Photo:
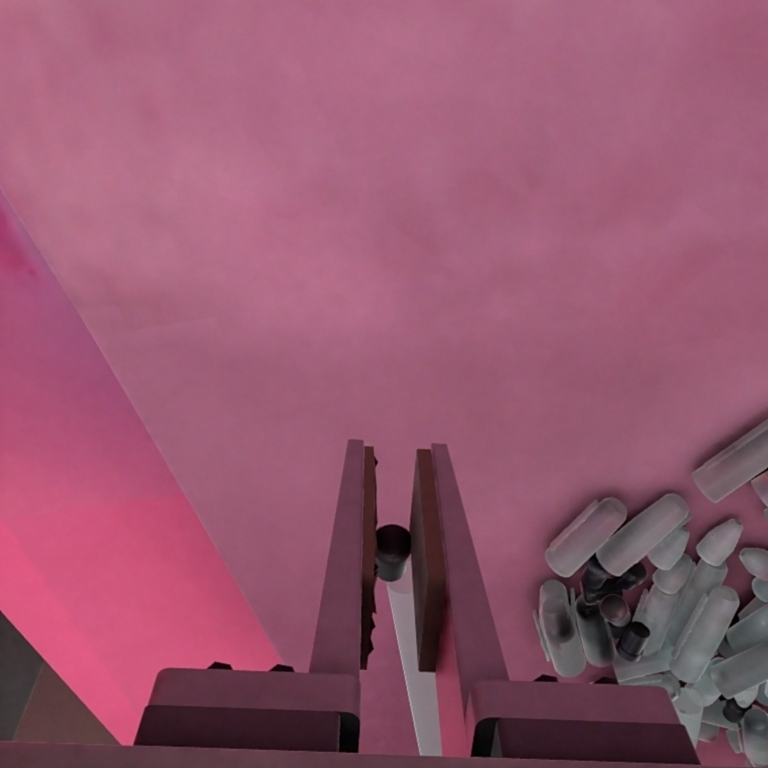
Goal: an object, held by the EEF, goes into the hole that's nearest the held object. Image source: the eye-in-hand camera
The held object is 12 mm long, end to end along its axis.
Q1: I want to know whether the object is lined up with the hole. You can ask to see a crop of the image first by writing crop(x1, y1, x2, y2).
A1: crop(340, 490, 460, 610)
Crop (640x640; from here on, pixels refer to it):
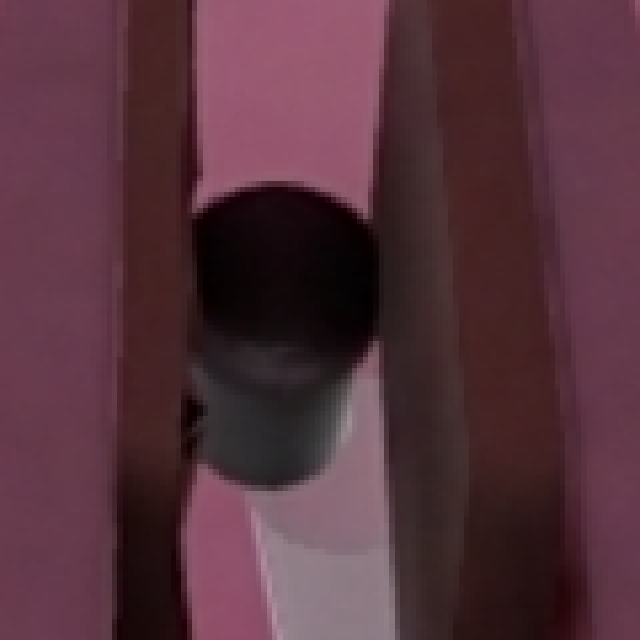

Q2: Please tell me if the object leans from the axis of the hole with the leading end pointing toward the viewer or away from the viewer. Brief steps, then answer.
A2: If it were straight, the object would be seen about 43° from end-on
It's seen about 30° from end-on
Its rear end leans 43 - 30 = 13° toward the viewer, so its leading end points away from the viewer
Answer: away

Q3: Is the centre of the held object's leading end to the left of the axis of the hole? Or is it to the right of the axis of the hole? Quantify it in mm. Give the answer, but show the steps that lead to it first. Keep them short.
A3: Leading end at [265, 414], hole at [357, 464]
Gap along the axis ≈ 3.0 mm
Pushed straight in, it lands at [275, 463]
Its miss has a component of 81.3 px to the left
Scale that way ≈ 23.94 px/mm
Offset = 81.3 / 23.94 = 3.4 mm
Answer: 3.4 mm left

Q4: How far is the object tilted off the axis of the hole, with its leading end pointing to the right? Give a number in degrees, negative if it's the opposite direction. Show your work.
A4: Leading end at [265, 414]
10 mm back along its center line: [277, 285]
If it were straight, that would be at [233, 244]
The difference has a component of 36.7 px to the right
At about 25.01 px/mm, that's 36.7 / 25.01 = 1.5 mm
Its rear end leans asin(1.5 / 10) = 9° that way, so its leading end points to the left
Answer: -9

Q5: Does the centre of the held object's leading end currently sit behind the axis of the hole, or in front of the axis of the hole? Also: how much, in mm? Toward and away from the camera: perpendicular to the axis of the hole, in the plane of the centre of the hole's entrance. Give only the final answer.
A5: 0.9 mm behind

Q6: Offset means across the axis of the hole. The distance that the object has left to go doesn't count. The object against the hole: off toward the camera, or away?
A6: away
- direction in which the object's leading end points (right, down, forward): [-0.04, 0.68, 0.74]
